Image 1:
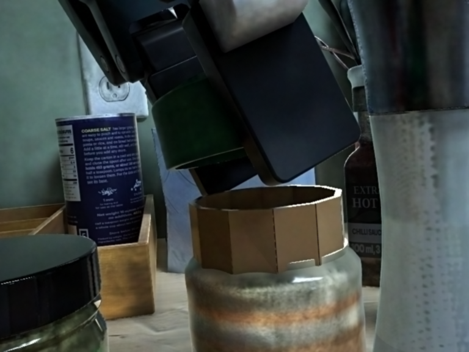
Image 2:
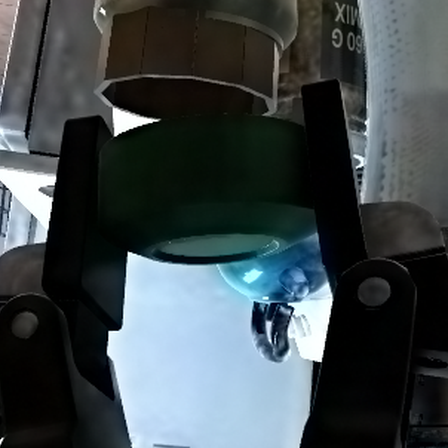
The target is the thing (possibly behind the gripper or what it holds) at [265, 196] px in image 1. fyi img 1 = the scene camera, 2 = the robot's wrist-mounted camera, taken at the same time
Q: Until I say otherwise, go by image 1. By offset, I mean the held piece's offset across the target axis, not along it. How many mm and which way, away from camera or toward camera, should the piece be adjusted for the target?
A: 5.1 mm toward the camera.

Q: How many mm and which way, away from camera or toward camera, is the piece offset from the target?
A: 5.1 mm away from the camera.

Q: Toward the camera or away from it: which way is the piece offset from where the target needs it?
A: Away

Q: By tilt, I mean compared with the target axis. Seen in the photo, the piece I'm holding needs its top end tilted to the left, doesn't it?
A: No

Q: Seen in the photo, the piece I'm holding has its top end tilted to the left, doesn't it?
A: Yes

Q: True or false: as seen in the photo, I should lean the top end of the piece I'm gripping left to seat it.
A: False

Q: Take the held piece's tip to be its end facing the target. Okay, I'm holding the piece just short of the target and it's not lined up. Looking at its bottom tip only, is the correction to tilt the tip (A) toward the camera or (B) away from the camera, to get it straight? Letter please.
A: B

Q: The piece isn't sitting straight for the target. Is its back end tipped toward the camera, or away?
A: Away

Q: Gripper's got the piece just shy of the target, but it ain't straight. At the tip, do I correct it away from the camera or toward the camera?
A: Away

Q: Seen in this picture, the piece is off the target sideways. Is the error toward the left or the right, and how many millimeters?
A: Toward the left, 2.6 mm

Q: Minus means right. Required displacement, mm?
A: -2.6 mm
